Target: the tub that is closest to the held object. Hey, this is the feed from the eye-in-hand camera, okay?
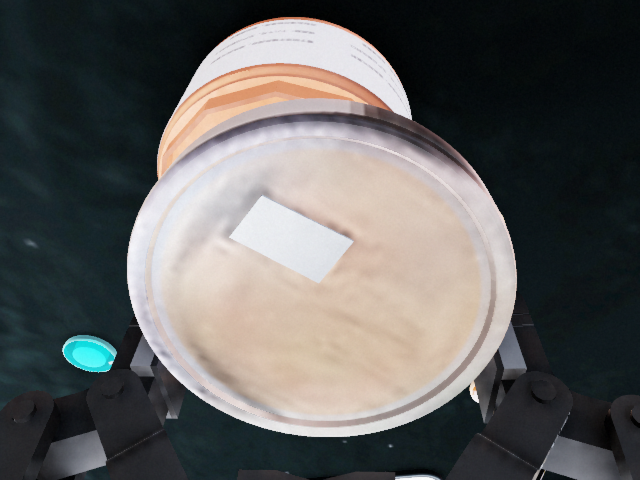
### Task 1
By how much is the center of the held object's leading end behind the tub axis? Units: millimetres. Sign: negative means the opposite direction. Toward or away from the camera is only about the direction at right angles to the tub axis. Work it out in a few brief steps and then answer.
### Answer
Leading end at (320, 278), tub at (285, 212)
Gap along the axis ≈ 38.4 mm
Pushed straight on, it lands at (326, 186)
Its miss has a component of 30.6 px toward the viewer
Scale that way ≈ 2.69 px/mm
Offset = 30.6 / 2.69 = 11.4 mm
Answer: -11.4

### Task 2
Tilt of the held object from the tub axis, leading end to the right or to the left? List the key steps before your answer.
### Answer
Leading end at (320, 278)
10 mm back along its center line: (318, 302)
If it were straight, that would be at (318, 309)
The difference has a component of 1.3 px to the left
At about 4.48 px/mm, that's 1.3 / 4.48 = 0.3 mm
Its rear end leans asin(0.3 / 10) = 2° that way, so its leading end points to the right
Answer: right

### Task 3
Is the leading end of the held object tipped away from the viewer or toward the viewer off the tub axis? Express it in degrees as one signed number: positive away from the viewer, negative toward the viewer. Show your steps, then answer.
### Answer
If it were straight, the held object would be seen about 45° from end-on
It's seen about 33° from end-on
Its rear end leans 45 - 33 = 12° toward the viewer, so its leading end points away from the viewer
Answer: 12
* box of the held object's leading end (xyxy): [142, 97, 504, 408]
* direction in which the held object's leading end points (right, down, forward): [0.05, -0.48, 0.87]
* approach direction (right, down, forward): [0.05, -0.65, 0.76]
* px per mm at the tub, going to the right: 3.3
